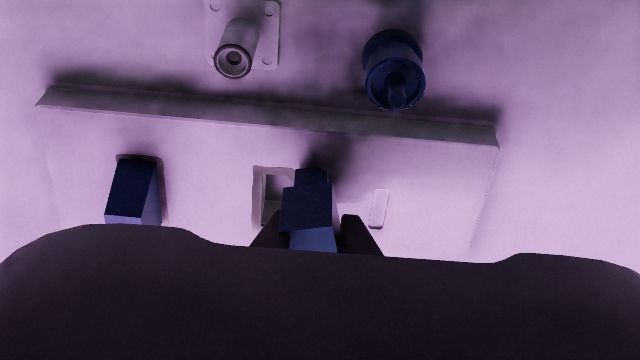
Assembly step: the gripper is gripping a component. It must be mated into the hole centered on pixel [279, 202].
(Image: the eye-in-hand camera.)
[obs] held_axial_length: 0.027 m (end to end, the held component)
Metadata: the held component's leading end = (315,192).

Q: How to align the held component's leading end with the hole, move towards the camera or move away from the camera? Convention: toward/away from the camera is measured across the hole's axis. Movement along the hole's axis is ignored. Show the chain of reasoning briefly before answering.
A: Leading end at (315,192), hole at (279,202)
Gap along the axis ≈ 2.0 mm
Pushed straight in, it lands at (316,187)
Its miss has a component of 18.2 px towards the camera
Scale that way ≈ 2.9 px/mm
Offset = 18.2 / 2.9 = 6.3 mm
Answer: Away
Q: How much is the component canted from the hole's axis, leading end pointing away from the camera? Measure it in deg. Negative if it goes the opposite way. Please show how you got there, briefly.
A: If it were straight, the component would be seen about 38° from end-on
It's seen about 38° from end-on
Its back end leans 38 - 38 = 0°
Answer: 0
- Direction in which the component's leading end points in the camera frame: [0.02, -0.59, 0.81]
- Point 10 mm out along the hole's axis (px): (276,226)
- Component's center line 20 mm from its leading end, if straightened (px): (312,244)
